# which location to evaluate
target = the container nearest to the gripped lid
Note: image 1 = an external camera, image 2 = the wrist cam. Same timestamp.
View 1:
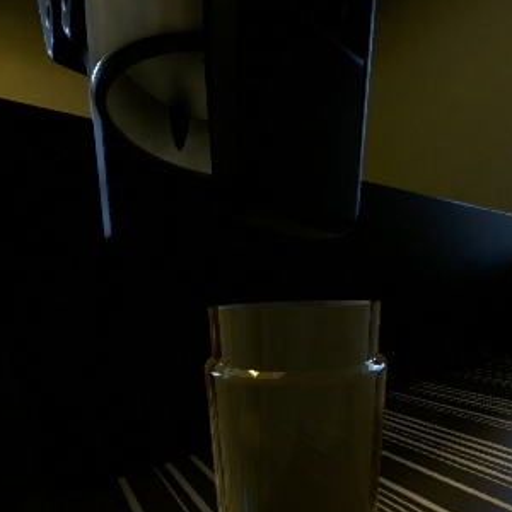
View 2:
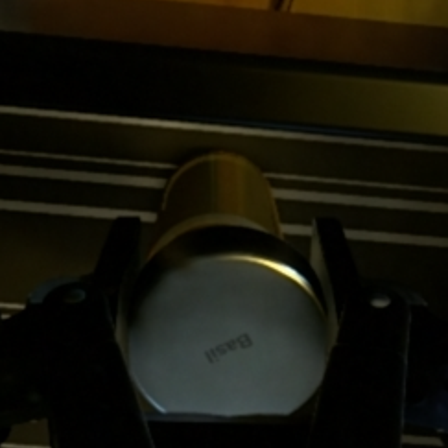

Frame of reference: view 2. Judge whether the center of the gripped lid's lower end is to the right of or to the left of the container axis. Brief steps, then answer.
Leading end at (227, 312), container at (217, 287)
Gap along the axis ≈ 42.0 mm
Pushed straight on, it lands at (225, 242)
Its miss has a component of 9.0 px right
Scale that way ≈ 3.5 px/mm
Offset = 9.0 / 3.5 = 2.6 mm
So: right

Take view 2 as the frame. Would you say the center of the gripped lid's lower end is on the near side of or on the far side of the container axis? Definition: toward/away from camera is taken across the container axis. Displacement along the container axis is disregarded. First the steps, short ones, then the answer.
View 2: leading end at (227, 312), container at (217, 287)
View 1: leading end at (228, 136), container at (294, 352)
Let g be the gap along the axis, d the offset away from view 2's camera, and s the offset to the right in view 2
s ≈ 2.6 mm
In view 2 it looks 5.5 mm out along the axis: 0.43 g + 0.9 d - 0.01 s = 5.5
In view 1 it looks 39.9 mm out along the axis: 0.98 g + 0.13 d + 0.13 s = 39.9
Solving: g = 42.2 mm, d = -14.0 mm
So: near side

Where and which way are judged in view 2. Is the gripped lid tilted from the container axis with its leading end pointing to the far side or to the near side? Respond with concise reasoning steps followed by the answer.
Leading end at (227, 312)
10 mm back along its center line: (228, 338)
If it were straight, that would be at (228, 334)
The difference has a component of 4.3 px to the far side
At about 4.3 px/mm, that's 4.3 / 4.3 = 1.0 mm
Its back end leans asin(1.0 / 10) = 6° that way, so its leading end points to the near side
So: near side
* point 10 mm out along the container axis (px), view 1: (293, 310)
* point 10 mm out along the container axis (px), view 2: (217, 303)
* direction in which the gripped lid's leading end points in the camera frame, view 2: [-0.02, -0.30, 0.95]
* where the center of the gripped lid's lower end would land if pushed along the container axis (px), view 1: (242, 359)
